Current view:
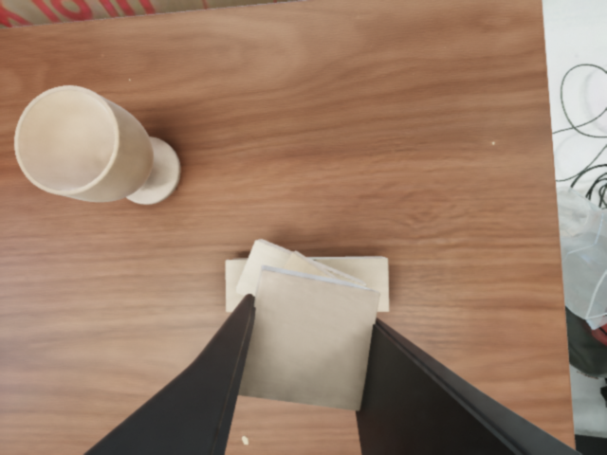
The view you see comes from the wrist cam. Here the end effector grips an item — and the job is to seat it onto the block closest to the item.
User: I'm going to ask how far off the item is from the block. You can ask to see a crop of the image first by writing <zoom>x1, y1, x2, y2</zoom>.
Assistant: <zoom>160, 180, 380, 400</zoom>
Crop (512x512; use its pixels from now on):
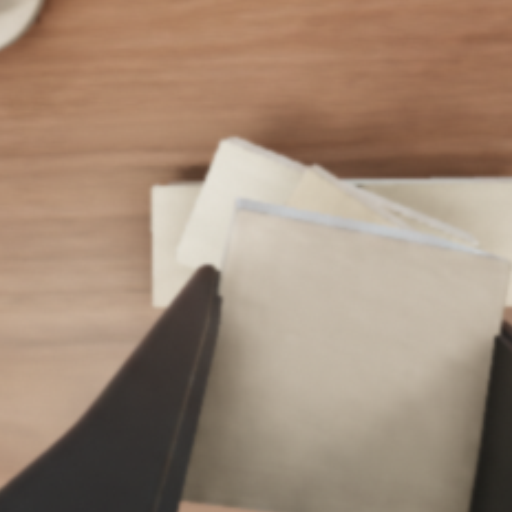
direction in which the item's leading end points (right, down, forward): [-0.16, 0.08, 0.98]

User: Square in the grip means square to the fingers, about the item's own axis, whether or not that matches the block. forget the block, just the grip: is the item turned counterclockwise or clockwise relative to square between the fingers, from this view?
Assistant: clockwise

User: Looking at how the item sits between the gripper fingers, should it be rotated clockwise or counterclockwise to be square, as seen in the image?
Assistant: Counterclockwise
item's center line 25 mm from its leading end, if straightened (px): (296, 382)
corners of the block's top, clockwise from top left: (307, 166), (436, 250), (351, 381), (223, 295)
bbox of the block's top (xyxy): [223, 166, 436, 381]
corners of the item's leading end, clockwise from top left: (234, 195), (433, 235), (397, 431), (189, 399)

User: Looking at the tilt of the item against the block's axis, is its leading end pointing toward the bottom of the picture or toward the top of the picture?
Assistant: down
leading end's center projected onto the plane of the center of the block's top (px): (328, 270)

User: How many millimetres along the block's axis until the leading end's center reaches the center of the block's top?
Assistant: Hard to tell from nearly end-on: probably 20 to 34 mm. A side view would help.

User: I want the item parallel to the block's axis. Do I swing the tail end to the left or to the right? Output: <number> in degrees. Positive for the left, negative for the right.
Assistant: 12

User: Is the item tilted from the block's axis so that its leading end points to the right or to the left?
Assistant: left

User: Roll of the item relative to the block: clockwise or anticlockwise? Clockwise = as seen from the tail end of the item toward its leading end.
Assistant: anticlockwise

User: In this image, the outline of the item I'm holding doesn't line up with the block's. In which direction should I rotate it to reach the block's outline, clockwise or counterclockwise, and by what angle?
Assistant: Clockwise, 21°.
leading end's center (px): (316, 313)
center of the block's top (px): (329, 273)
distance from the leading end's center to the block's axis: 0.6 mm
